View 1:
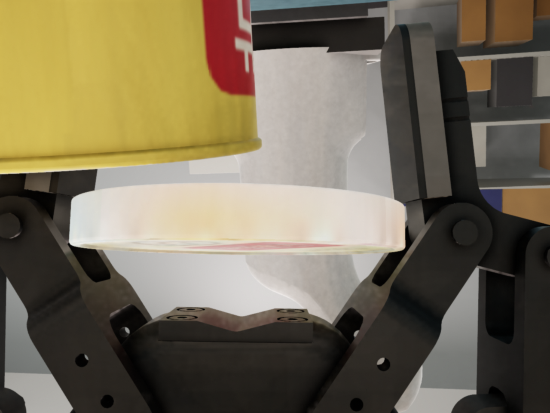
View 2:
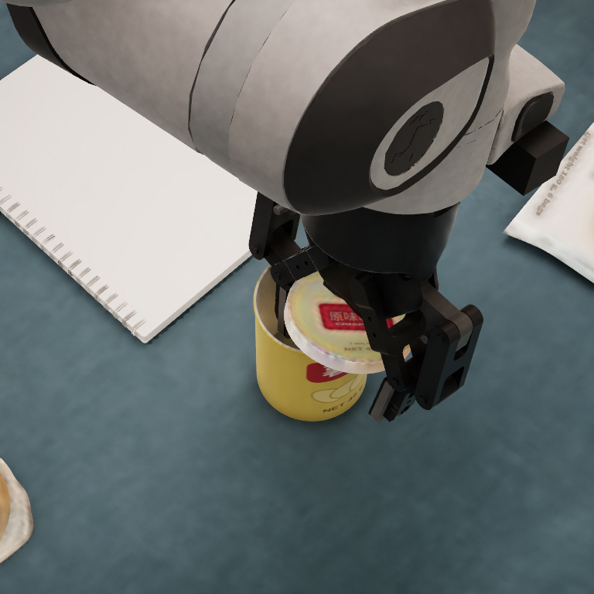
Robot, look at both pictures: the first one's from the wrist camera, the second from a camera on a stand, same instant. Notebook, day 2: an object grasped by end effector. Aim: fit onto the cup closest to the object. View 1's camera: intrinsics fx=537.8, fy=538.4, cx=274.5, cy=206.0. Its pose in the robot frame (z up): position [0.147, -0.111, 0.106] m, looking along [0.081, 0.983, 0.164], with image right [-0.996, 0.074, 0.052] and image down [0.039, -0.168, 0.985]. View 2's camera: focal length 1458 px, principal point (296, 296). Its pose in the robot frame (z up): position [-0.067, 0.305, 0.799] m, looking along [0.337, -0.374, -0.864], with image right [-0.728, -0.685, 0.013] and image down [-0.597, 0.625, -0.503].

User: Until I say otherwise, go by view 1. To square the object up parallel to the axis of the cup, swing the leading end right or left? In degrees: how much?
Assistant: left, 6.5 deg

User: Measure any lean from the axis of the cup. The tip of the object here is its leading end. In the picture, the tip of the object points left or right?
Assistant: right

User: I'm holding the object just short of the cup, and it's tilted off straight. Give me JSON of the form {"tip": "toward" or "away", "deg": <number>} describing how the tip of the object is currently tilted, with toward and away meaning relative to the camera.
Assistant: {"tip": "away", "deg": 15.6}

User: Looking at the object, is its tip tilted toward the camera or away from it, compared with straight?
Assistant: away

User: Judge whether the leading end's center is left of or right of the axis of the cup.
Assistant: right

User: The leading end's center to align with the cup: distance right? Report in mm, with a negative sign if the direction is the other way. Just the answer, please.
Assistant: -28
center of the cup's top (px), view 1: (107, 156)
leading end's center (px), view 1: (241, 209)
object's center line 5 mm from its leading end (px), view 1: (240, 231)
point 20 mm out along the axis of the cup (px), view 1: (116, 246)
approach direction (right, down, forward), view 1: [-0.05, -0.99, -0.16]
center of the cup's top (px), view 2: (315, 299)
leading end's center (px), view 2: (349, 323)
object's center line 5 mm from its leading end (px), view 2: (351, 316)
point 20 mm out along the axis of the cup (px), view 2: (315, 280)
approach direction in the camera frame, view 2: [-0.01, 0.50, 0.86]
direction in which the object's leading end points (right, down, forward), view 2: [-0.18, 0.69, 0.71]
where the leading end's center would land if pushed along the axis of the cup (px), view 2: (348, 335)
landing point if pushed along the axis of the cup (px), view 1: (237, 149)

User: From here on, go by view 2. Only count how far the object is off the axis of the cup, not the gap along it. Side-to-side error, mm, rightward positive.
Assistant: 19 mm

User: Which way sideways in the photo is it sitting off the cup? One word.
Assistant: right
